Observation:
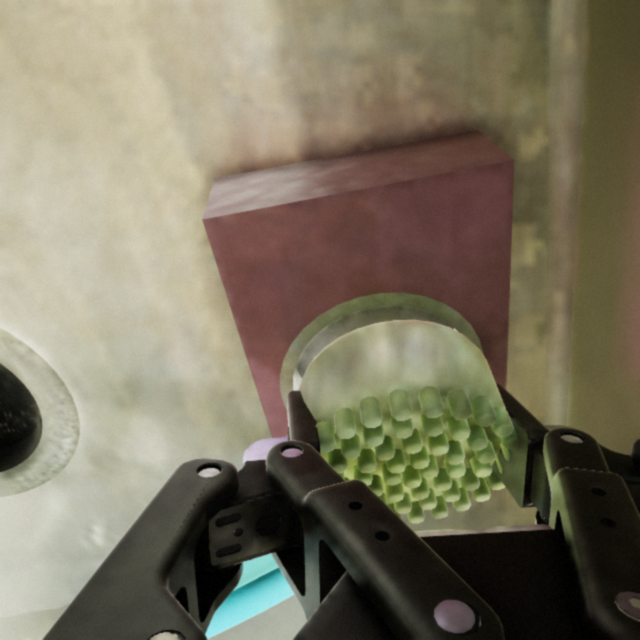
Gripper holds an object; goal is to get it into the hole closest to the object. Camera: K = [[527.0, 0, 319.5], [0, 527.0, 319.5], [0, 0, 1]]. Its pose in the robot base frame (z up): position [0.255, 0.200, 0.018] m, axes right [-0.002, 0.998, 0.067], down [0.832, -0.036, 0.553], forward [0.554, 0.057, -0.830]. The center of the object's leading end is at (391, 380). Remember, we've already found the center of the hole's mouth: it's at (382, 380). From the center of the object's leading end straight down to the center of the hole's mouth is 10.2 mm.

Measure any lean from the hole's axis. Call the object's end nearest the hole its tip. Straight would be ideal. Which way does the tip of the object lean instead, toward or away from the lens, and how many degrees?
Toward the lens, 10°
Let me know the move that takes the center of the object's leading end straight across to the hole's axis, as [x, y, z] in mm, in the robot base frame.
[8.6, -0.6, 0.0]
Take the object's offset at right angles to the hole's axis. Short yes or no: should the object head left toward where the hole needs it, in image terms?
Yes
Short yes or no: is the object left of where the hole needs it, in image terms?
No
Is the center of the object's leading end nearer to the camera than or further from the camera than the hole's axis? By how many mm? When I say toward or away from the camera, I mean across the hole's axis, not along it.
nearer, 8.1 mm
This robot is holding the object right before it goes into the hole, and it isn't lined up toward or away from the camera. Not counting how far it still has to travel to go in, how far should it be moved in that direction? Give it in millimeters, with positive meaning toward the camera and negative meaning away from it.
-8.1 mm
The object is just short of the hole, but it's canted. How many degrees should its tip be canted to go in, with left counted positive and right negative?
+3°
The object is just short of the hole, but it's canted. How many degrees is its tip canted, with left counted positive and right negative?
-3°
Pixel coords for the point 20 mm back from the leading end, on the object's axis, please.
(401, 432)
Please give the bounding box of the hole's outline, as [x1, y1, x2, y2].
[293, 305, 470, 443]
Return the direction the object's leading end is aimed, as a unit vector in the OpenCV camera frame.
[-0.07, -0.69, 0.72]
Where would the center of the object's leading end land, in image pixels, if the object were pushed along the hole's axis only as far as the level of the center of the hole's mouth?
(385, 361)
